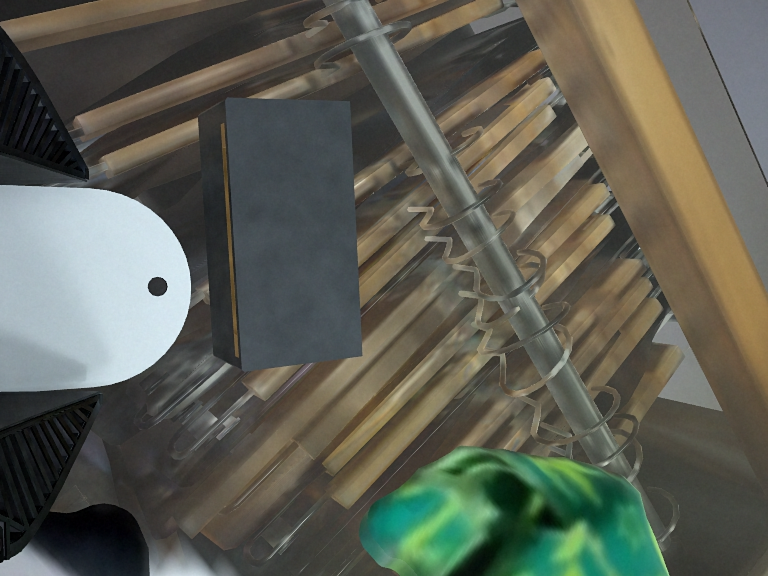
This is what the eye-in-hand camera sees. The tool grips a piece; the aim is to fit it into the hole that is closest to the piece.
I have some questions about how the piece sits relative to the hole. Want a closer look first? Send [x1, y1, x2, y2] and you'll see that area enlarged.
[0, 100, 460, 560]
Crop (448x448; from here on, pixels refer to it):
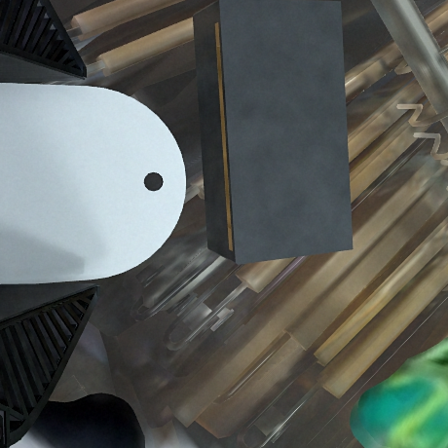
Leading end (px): (185, 181)
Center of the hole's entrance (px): (223, 138)
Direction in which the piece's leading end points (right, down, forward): [0.88, -0.02, 0.47]
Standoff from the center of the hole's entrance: 12.3 mm
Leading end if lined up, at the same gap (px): (180, 140)
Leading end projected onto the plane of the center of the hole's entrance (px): (229, 177)

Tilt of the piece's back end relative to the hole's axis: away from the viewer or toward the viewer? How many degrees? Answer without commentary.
Toward, 1 degree

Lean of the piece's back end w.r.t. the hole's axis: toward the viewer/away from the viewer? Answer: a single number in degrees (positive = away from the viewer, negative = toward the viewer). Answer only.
-1

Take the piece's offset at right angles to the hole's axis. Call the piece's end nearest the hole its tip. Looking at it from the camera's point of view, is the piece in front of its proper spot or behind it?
front

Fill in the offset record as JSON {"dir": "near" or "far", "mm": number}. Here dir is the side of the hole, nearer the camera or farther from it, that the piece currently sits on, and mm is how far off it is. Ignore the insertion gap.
{"dir": "near", "mm": 2.6}

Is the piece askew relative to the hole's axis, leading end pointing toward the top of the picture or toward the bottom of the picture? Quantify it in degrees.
Down, 3 degrees

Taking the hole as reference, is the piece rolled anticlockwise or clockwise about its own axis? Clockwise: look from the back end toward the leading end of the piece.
Anticlockwise

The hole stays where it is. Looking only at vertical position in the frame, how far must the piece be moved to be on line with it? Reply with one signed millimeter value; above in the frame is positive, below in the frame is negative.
+11.3 mm

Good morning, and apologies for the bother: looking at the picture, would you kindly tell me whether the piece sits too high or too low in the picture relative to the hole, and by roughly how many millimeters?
Too low, by 11.3 mm
